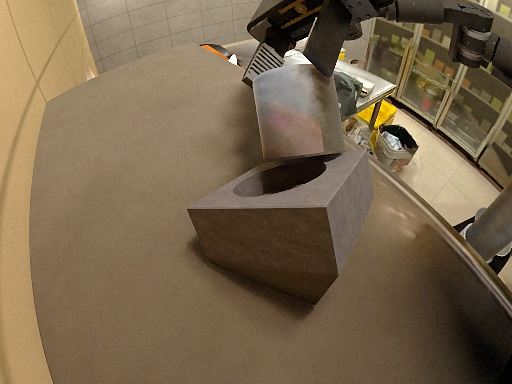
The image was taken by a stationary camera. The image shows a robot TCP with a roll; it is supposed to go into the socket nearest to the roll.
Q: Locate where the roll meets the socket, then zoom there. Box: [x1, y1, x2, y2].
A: [200, 20, 400, 220]
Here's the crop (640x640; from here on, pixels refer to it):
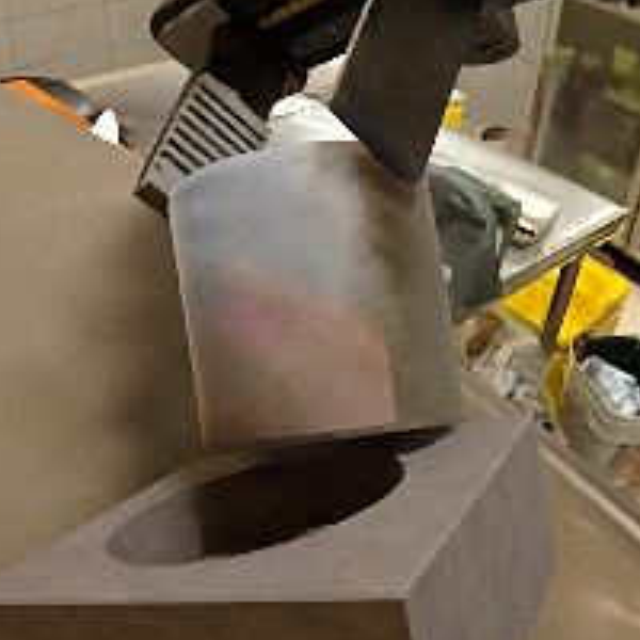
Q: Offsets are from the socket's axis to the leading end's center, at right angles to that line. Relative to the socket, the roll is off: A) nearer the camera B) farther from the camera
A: B
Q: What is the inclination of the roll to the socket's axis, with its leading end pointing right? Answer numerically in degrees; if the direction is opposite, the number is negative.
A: -7
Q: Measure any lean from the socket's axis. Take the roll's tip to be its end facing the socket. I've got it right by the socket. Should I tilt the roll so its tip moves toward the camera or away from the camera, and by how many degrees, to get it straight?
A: Tip away from the camera, 7°
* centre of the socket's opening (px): [253, 501]
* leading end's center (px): [333, 422]
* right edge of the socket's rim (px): [403, 463]
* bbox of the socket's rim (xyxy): [106, 451, 405, 565]
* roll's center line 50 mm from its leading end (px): [297, 194]
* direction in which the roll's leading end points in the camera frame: [0.15, 0.97, 0.18]
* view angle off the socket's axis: 75°
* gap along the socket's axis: 5.2 mm
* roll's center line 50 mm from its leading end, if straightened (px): [269, 194]
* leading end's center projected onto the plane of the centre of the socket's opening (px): [339, 445]
